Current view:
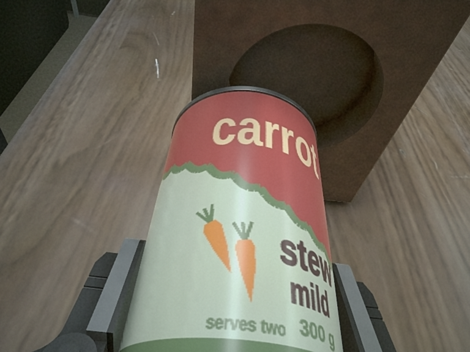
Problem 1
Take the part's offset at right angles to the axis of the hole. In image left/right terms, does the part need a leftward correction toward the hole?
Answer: No
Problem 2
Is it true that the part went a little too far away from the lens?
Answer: Yes
